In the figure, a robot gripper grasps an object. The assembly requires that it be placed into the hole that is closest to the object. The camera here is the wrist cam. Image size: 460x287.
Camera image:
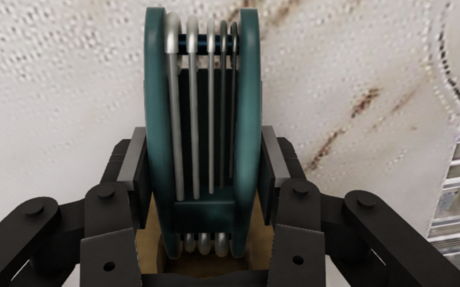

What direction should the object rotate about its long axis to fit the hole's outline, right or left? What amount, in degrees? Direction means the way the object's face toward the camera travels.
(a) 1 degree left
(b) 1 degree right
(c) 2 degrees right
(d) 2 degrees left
c
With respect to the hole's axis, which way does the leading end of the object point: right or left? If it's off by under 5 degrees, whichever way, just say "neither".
neither
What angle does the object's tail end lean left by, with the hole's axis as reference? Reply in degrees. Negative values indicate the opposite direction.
-1
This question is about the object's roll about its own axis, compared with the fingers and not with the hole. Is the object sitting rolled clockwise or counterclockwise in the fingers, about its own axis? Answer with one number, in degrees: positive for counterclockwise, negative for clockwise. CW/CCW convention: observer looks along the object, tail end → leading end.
-1
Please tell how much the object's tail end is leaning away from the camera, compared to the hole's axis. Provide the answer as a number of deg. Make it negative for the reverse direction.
4
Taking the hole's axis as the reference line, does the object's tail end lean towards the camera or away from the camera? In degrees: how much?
4 degrees away
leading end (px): (206, 249)
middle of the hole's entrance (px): (204, 249)
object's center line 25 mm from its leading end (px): (205, 211)
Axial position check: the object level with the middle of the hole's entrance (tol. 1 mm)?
yes
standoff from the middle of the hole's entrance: 0.5 mm
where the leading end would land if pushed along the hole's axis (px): (206, 249)
